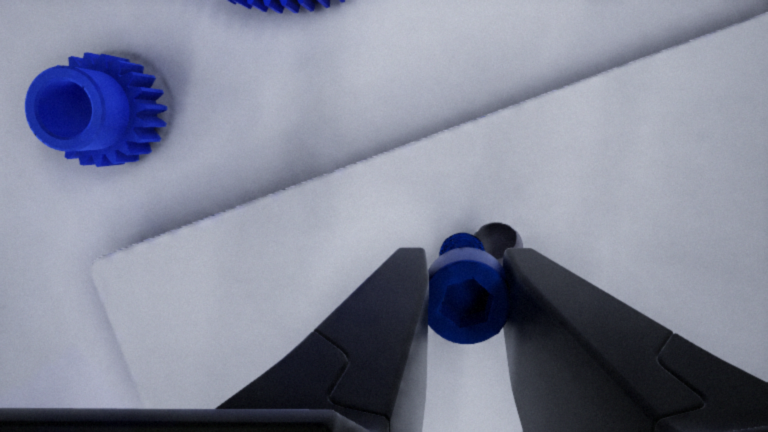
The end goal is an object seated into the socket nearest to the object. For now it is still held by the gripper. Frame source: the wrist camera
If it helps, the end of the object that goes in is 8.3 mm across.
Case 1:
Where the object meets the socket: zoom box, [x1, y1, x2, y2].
[410, 130, 610, 330]
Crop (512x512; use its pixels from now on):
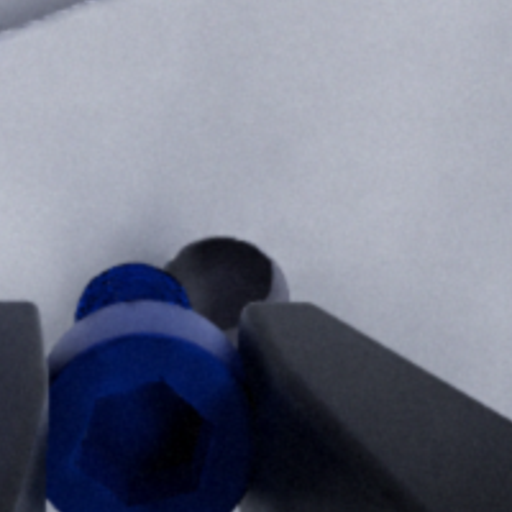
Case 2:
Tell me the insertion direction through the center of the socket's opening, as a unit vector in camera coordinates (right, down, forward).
[0.11, -0.12, 0.99]
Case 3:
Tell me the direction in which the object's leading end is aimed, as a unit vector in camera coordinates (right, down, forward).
[0.08, -0.20, 0.98]
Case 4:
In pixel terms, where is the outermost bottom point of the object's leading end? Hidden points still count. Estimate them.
(133, 374)
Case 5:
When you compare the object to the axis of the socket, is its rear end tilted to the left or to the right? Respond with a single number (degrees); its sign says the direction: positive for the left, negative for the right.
-1.9
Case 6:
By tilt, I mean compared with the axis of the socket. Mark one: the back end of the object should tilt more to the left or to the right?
left
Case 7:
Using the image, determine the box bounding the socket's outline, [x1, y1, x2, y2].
[156, 237, 286, 366]
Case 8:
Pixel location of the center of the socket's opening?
(221, 302)
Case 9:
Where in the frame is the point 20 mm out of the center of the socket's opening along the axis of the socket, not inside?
(236, 357)
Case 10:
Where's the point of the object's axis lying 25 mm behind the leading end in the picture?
(146, 429)
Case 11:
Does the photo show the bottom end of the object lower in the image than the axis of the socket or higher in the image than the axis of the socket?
Lower
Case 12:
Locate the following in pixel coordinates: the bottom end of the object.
(133, 317)
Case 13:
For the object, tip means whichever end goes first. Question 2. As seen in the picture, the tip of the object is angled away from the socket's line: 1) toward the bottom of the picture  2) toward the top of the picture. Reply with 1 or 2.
2
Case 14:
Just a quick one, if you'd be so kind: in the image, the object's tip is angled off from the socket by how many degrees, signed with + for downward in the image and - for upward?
-4.7°
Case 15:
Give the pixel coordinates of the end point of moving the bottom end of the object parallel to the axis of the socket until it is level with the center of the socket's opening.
(134, 314)
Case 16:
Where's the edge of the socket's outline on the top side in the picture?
(223, 237)
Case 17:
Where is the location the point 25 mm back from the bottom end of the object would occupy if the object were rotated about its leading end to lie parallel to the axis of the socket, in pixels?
(132, 393)
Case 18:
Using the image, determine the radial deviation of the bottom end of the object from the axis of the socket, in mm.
6.2 mm
